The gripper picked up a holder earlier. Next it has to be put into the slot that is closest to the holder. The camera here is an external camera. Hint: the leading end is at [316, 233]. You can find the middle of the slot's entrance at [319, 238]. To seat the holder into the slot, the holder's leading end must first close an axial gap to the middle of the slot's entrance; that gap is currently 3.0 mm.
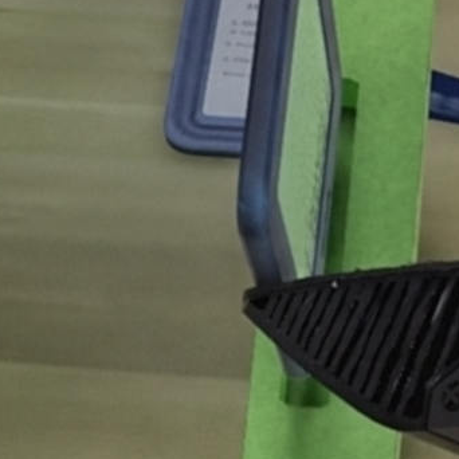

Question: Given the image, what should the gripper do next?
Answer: It's lined up and straight, so guide it straight in.
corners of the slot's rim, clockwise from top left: [311, 75], [359, 78], [328, 408], [278, 404]
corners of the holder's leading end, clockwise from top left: [318, 100], [342, 102], [313, 370], [289, 368]
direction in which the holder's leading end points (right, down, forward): [0.14, 0.25, 0.96]
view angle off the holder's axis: 18°
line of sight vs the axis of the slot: 18°
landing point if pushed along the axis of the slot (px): [316, 237]
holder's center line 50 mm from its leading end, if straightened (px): [306, 151]
